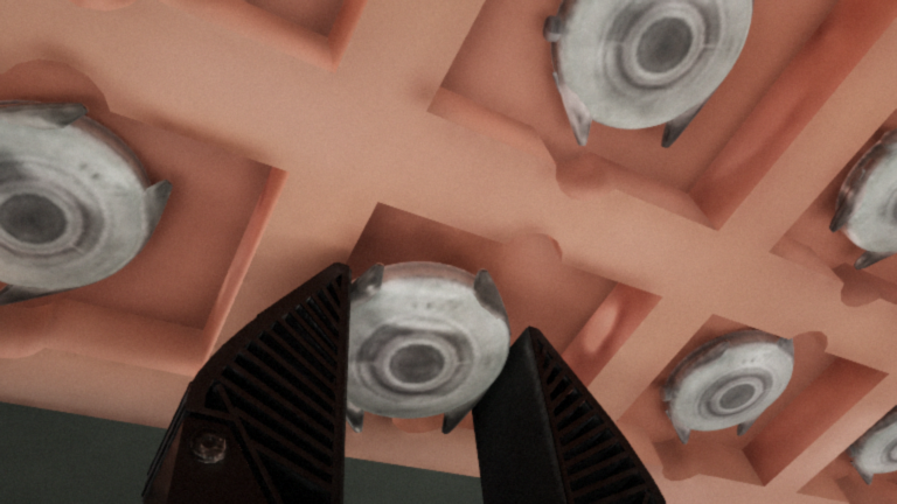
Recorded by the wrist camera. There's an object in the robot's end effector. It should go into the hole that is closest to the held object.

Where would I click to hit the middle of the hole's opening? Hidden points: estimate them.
[474, 342]
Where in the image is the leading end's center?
[413, 331]
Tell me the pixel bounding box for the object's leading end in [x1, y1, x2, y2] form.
[318, 257, 504, 395]
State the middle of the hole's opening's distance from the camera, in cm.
18.3 cm
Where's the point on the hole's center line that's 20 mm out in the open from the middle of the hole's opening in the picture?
[494, 405]
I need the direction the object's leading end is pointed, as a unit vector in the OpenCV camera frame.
[-0.11, -0.59, 0.80]
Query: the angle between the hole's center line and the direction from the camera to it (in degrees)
48 degrees
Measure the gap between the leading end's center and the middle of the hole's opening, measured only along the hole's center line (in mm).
7.7 mm
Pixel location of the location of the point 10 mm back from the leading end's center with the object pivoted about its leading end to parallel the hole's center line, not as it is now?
[421, 364]
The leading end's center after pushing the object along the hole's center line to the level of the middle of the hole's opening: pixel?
[407, 307]
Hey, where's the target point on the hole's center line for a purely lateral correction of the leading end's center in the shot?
[481, 365]
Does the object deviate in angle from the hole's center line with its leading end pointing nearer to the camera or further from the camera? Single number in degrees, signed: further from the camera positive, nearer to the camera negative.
4
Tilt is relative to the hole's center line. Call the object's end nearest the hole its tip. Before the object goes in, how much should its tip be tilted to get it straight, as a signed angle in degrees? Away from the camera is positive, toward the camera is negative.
-4°
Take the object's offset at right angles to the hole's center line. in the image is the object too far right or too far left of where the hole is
too far left
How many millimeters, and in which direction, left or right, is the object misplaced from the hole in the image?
13.1 mm, left
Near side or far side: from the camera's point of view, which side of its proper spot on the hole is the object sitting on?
Near side
